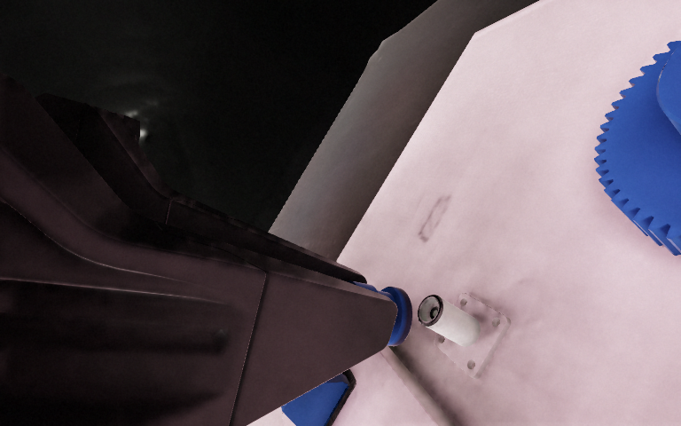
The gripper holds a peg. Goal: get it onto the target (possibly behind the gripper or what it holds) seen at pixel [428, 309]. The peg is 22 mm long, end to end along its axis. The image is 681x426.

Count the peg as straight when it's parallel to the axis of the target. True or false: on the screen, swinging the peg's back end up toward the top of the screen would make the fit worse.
False
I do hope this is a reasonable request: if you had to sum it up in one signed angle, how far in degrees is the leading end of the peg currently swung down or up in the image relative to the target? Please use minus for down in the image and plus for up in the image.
+15°
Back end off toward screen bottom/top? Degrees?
Toward screen bottom, 15°
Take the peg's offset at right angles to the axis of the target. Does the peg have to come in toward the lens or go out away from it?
in
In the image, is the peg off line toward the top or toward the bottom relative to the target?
Toward the bottom
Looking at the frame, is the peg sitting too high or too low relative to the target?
Too low
